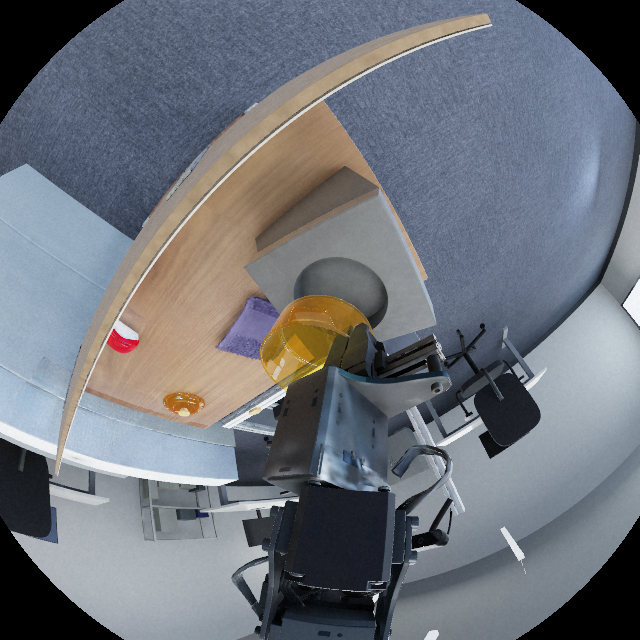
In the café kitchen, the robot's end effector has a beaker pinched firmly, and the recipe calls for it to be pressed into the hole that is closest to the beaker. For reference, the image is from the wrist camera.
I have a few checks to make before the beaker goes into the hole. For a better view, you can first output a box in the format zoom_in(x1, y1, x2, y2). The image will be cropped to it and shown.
zoom_in(270, 230, 440, 400)
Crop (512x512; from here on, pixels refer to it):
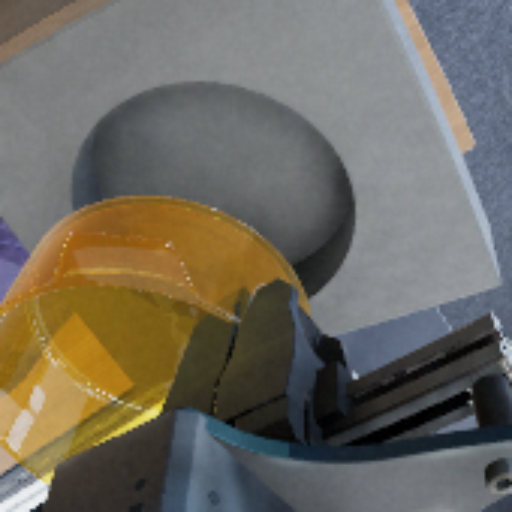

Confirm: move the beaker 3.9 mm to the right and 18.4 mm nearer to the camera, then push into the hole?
Yes. It's already straight, so go ahead.

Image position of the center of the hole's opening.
[210, 213]

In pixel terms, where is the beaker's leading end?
[165, 316]

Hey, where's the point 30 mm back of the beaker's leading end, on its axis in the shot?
[141, 394]

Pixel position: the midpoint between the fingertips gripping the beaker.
[269, 315]

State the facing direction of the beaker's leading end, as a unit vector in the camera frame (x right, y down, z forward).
[0.21, -0.59, 0.78]

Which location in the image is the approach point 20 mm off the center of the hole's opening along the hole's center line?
[198, 256]

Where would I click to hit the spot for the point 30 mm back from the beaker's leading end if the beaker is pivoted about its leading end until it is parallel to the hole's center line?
[141, 396]

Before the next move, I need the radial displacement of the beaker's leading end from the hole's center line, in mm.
18.8 mm
